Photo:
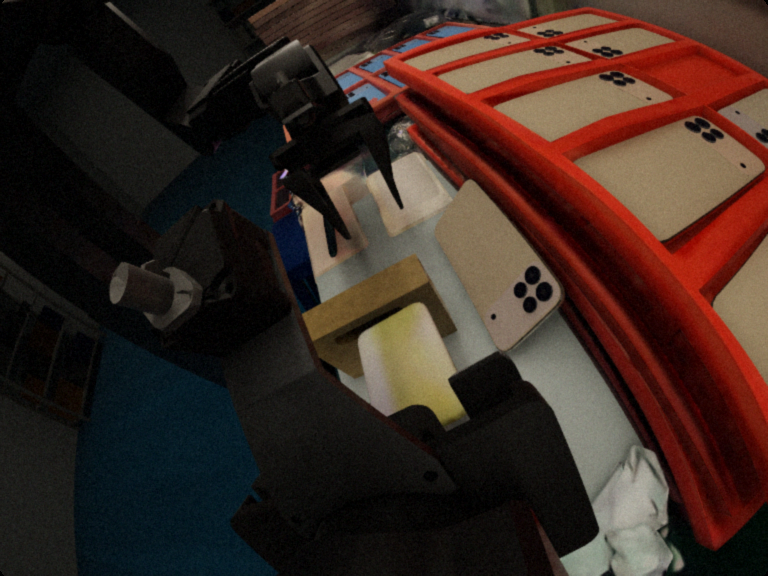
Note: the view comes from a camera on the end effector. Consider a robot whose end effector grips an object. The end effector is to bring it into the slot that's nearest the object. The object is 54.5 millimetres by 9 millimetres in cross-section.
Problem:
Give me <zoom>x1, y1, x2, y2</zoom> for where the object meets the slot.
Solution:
<zoom>280, 220, 530, 470</zoom>
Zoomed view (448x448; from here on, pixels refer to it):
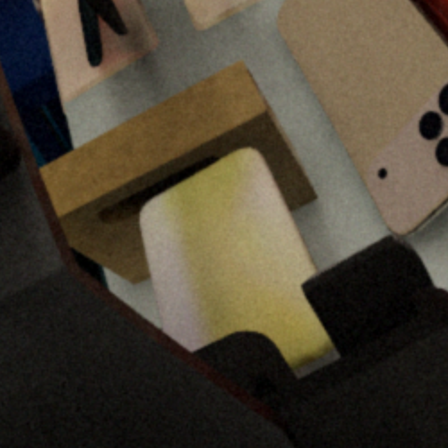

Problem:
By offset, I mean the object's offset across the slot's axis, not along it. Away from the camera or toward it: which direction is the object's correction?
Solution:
Away from the camera.

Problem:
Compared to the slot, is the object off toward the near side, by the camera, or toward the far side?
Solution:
Toward the near side, 20 mm.

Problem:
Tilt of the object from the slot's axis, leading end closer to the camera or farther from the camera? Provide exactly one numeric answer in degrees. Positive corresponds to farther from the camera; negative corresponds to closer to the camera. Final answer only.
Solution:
12

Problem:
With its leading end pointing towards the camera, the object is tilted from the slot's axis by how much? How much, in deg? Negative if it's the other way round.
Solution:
-12

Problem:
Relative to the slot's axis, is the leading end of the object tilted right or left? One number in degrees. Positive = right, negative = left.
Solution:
1

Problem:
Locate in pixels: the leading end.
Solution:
(196, 178)

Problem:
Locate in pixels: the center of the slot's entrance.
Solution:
(159, 192)

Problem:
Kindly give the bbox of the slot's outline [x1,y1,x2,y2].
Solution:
[97, 156, 223, 224]

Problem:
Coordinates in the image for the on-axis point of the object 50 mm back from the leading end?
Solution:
(229, 276)

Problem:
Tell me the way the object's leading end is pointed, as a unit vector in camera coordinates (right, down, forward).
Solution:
[-0.21, -0.58, 0.79]

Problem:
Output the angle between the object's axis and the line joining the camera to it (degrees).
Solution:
44°

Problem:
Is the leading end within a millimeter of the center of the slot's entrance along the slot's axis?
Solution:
No

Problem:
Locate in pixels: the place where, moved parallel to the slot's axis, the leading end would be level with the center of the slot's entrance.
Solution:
(188, 154)

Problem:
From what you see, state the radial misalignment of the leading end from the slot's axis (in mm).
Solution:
26 mm
